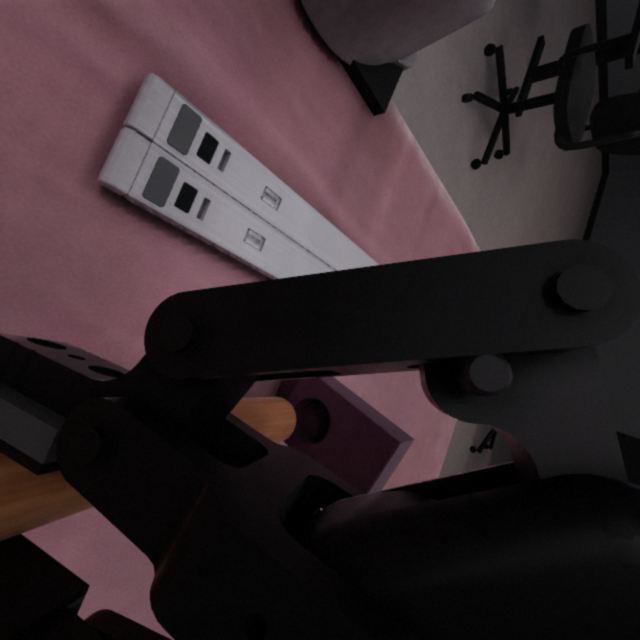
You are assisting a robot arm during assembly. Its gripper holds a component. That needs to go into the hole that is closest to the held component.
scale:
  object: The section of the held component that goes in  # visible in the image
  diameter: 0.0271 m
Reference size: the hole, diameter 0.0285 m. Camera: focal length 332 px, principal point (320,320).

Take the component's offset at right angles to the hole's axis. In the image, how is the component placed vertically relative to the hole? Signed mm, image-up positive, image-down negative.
+1 mm
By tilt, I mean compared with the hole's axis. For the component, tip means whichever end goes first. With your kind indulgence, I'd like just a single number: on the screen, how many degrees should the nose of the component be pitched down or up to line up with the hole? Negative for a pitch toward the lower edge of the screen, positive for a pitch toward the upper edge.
-3°
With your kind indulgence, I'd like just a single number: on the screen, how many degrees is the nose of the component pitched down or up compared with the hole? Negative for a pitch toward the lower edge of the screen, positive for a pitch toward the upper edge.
+3°
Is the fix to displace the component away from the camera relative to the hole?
No
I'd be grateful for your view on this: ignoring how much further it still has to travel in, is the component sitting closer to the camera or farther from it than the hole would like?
farther
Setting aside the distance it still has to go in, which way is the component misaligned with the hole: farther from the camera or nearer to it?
Farther
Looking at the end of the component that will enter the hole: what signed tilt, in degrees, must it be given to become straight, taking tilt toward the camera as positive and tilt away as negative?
12°
